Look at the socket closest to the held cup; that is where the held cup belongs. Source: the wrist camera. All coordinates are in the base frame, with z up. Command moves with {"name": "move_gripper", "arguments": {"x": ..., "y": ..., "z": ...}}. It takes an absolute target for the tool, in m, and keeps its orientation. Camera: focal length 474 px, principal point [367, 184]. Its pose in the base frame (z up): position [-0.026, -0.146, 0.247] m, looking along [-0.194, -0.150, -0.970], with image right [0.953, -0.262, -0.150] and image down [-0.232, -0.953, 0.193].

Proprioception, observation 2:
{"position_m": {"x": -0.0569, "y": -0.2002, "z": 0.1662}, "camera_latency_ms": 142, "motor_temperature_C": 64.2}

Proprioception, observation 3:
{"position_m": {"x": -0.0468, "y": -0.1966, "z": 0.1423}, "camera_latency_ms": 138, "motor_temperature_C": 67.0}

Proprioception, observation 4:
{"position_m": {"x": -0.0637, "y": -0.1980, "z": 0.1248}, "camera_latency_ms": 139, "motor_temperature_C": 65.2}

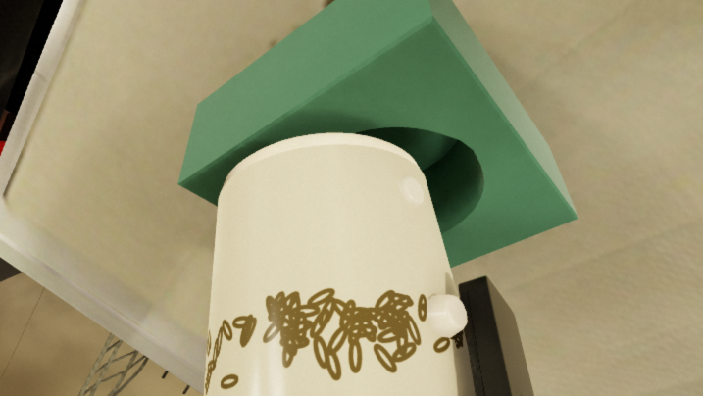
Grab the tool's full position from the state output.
{"x": -0.0637, "y": -0.1980, "z": 0.1248}
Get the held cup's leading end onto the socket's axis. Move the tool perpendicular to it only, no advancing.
{"name": "move_gripper", "arguments": {"x": -0.0483, "y": -0.2134, "z": 0.1112}}
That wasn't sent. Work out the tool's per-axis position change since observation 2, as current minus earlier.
{"x": -0.0068, "y": 0.0022, "z": -0.0414}
